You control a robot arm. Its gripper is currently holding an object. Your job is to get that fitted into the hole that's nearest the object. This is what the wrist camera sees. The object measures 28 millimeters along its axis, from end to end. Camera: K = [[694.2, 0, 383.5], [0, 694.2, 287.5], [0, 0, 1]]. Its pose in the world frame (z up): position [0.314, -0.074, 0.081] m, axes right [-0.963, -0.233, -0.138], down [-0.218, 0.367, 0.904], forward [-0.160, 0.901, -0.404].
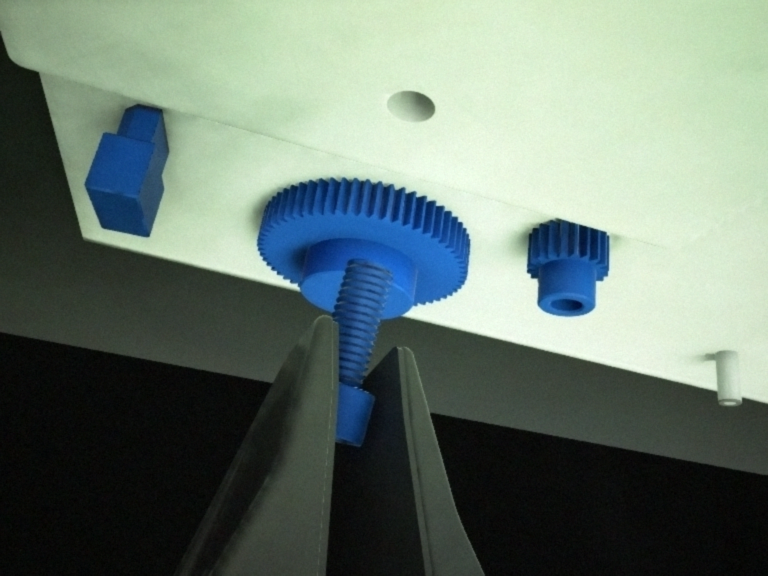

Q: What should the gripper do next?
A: Swing the object's tail end 7 degrees right and 8 degrees to the near side, pivoting on its leading end. Move the object 2 mm right and 3 mm to the far side. Then slide it straight in.

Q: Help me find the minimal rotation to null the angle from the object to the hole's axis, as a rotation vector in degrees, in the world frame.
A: [9, -5, 0]

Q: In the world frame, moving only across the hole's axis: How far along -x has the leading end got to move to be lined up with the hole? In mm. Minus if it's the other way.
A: 3

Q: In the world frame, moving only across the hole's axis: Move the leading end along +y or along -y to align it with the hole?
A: +y

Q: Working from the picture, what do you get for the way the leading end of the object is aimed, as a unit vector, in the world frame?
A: [-0.09, -0.16, -0.98]

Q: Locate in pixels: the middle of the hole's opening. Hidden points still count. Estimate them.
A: (410, 107)

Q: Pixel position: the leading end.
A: (371, 268)

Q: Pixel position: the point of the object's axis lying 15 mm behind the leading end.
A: (345, 355)

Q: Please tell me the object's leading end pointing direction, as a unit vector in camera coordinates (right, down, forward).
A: [0.26, -0.93, 0.27]

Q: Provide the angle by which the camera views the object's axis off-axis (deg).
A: 73 degrees

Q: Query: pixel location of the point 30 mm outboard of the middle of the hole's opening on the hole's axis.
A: (389, 247)

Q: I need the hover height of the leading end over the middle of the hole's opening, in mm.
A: 36 mm

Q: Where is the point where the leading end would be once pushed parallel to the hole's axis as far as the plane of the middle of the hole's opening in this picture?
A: (399, 95)

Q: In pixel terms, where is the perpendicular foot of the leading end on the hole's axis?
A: (384, 278)
